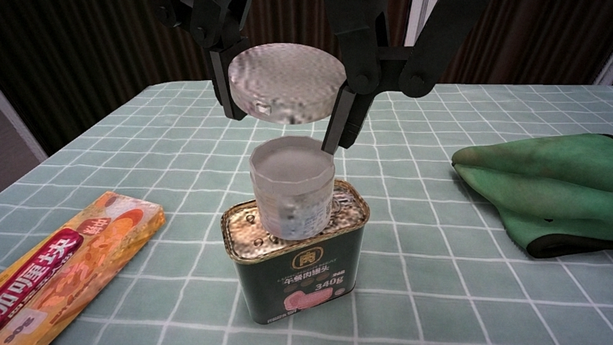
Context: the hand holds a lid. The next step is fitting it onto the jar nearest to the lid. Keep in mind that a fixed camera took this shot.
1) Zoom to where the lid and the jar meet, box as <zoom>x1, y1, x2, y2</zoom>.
<zoom>190, 50, 360, 220</zoom>
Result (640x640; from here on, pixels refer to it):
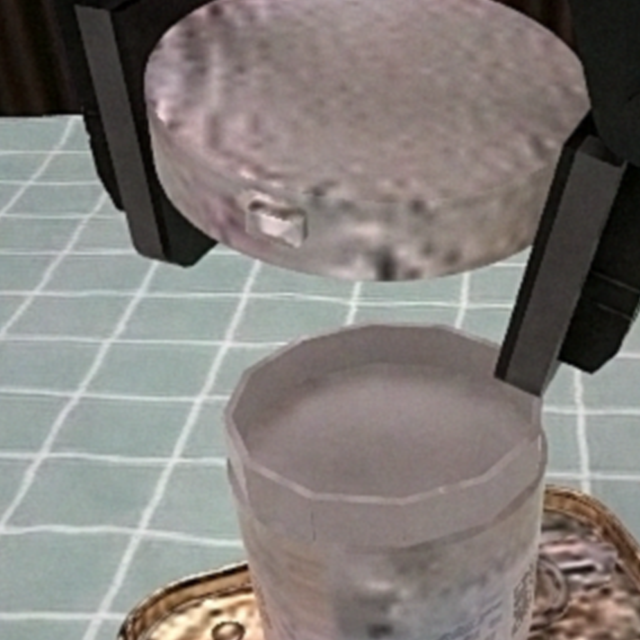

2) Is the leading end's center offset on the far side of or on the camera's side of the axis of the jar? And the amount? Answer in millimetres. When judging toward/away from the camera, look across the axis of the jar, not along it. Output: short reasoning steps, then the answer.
Leading end at (371, 150), jar at (384, 401)
Gap along the axis ≈ 39.0 mm
Pushed straight on, it lands at (386, 399)
Its miss has a component of 2.1 px away from the camera
Scale that way ≈ 3.74 px/mm
Offset = 2.1 / 3.74 = 0.6 mm
Final answer: Far side, 0.6 mm

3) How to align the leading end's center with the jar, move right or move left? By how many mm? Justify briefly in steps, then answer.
Leading end at (371, 150), jar at (384, 401)
Gap along the axis ≈ 39.0 mm
Pushed straight on, it lands at (386, 399)
Its miss has a component of 1.3 px right
Scale that way ≈ 6.61 px/mm
Offset = 1.3 / 6.61 = 0.2 mm
Final answer: Left, 0.2 mm

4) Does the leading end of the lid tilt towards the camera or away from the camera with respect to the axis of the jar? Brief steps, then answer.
If it were straight, the lid would be seen about 69° from end-on
It's seen about 58° from end-on
Its tail end leans 69 - 58 = 11° towards the camera, so its leading end points away from the camera
Final answer: Away

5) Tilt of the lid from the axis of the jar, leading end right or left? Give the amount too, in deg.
Left, 4°

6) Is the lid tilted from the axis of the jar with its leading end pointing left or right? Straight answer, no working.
Left
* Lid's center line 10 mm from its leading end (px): (373, 77)
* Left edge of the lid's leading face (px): (155, 145)
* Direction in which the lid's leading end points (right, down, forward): [-0.07, 0.67, 0.74]
